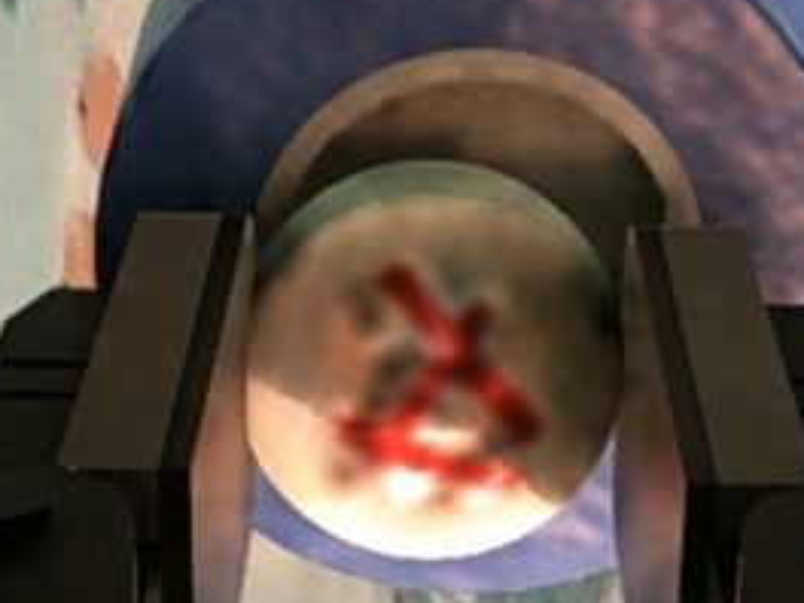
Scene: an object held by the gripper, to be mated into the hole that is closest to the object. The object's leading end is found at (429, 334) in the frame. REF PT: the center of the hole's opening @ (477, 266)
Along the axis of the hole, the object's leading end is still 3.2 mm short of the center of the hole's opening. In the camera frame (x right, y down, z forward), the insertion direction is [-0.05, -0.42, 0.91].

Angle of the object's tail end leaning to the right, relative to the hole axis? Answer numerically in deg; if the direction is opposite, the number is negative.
0
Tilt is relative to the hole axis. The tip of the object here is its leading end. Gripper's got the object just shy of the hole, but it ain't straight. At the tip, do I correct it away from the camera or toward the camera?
Toward
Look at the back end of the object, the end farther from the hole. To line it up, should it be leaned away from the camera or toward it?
Away
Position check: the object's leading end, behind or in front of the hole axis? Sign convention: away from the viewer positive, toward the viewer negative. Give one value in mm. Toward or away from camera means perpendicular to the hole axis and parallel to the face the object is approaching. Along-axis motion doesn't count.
3
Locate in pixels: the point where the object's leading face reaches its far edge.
(441, 505)
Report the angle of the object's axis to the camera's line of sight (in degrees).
18
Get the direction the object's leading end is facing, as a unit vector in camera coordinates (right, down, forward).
[-0.03, -0.31, 0.95]
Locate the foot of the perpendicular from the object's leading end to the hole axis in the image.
(479, 285)
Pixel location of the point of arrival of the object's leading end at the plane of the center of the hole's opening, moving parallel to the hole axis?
(428, 314)
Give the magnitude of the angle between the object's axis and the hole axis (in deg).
7
